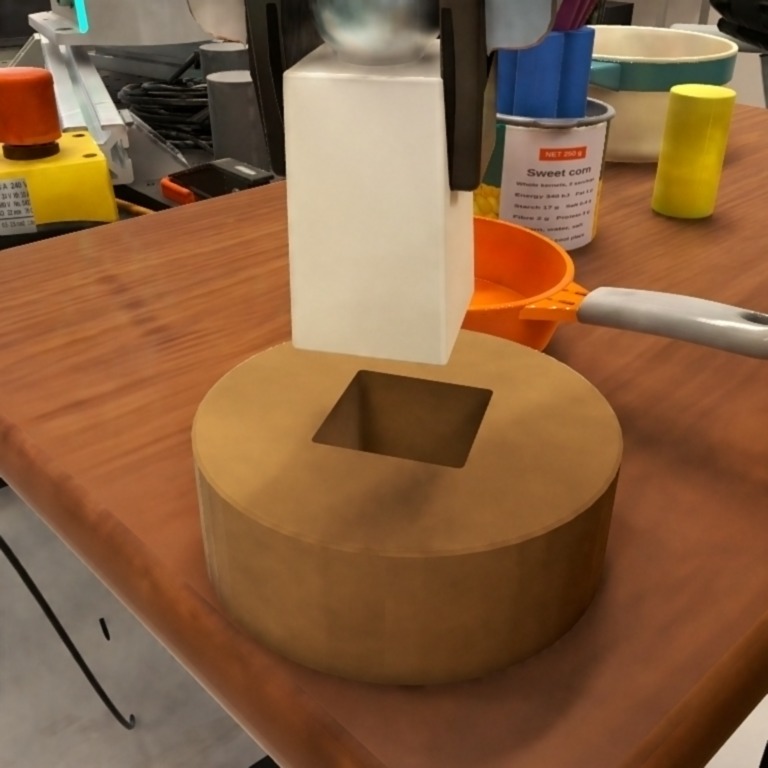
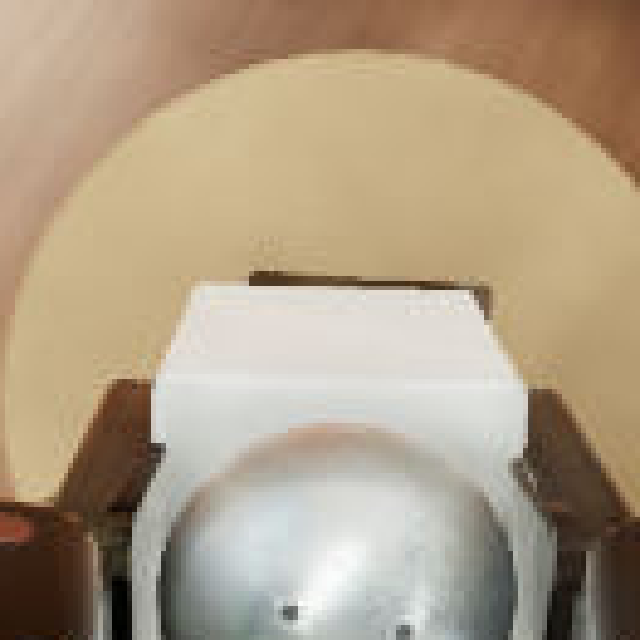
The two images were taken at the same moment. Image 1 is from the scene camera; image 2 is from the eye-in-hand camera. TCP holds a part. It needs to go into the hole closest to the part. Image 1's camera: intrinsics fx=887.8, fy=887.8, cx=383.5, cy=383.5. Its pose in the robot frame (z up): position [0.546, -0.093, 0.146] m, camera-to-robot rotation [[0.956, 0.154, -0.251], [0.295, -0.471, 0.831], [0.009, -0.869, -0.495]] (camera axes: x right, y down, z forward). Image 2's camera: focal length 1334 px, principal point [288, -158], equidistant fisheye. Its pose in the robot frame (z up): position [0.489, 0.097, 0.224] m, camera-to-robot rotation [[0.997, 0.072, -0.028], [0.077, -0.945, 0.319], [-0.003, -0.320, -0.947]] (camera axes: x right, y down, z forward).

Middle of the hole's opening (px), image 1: [406, 414]
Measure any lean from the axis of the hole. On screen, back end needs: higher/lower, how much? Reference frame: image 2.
Higher, 5°
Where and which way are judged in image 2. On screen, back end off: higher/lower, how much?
Lower, 5°
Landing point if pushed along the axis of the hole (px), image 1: [386, 412]
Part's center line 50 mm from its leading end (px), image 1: [381, 93]
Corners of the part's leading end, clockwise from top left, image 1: [338, 277], [475, 291], [446, 368], [291, 350]
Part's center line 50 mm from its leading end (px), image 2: [334, 534]
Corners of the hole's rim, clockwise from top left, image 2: [240, 268], [492, 283], [475, 533], [221, 519]
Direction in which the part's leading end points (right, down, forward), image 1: [0.02, 0.83, 0.56]
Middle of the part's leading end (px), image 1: [387, 319]
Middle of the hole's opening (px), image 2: [358, 404]
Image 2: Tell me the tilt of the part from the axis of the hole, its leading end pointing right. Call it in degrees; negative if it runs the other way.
1
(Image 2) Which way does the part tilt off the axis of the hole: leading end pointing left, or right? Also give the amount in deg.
Right, 1 degree
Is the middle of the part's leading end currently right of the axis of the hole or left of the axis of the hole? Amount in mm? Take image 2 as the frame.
Left, 5 mm
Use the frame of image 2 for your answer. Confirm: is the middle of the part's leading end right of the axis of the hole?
No
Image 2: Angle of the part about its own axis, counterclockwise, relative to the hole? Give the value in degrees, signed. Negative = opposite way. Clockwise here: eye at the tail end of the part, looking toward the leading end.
2
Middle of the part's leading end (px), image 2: [328, 425]
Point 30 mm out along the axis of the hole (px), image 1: [409, 298]
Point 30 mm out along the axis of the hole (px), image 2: [370, 427]
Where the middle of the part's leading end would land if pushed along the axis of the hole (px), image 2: [323, 407]
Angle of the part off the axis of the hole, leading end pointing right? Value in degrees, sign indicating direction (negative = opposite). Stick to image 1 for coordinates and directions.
2
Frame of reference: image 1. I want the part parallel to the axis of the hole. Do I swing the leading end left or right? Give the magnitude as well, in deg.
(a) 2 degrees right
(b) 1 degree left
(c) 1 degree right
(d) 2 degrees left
d
